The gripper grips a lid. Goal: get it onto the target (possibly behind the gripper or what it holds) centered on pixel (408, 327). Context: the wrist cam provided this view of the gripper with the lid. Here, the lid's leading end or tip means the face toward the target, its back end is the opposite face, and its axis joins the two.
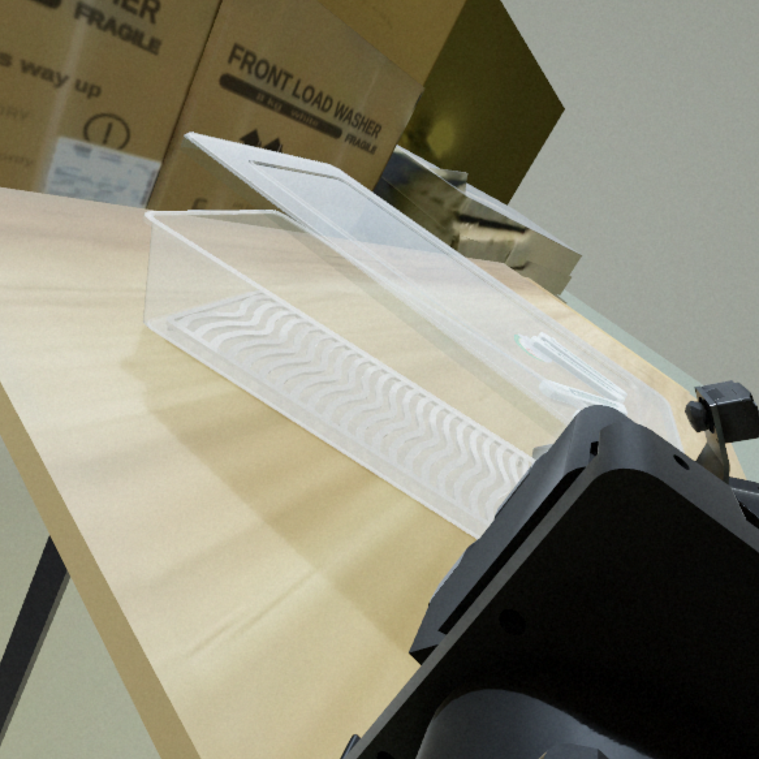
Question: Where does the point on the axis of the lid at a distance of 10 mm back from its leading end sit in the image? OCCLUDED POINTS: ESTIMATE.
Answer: [453, 278]
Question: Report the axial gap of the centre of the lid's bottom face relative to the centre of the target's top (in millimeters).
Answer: 38
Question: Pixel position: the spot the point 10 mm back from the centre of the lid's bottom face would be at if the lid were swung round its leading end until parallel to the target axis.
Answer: [453, 278]
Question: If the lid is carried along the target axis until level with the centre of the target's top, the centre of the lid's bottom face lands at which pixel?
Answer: [413, 346]
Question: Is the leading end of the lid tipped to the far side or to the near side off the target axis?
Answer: Far side
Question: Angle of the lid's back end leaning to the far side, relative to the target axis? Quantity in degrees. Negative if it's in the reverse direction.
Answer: -3
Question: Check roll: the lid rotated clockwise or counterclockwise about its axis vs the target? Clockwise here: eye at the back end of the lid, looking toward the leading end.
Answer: Clockwise
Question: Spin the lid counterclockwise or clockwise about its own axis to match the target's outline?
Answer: Counterclockwise
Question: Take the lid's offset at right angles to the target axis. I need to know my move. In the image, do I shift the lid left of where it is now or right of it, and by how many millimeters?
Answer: Left of it, 8 mm
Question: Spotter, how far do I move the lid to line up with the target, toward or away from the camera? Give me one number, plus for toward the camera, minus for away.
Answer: -20 mm
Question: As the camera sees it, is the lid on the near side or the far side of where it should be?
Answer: the near side
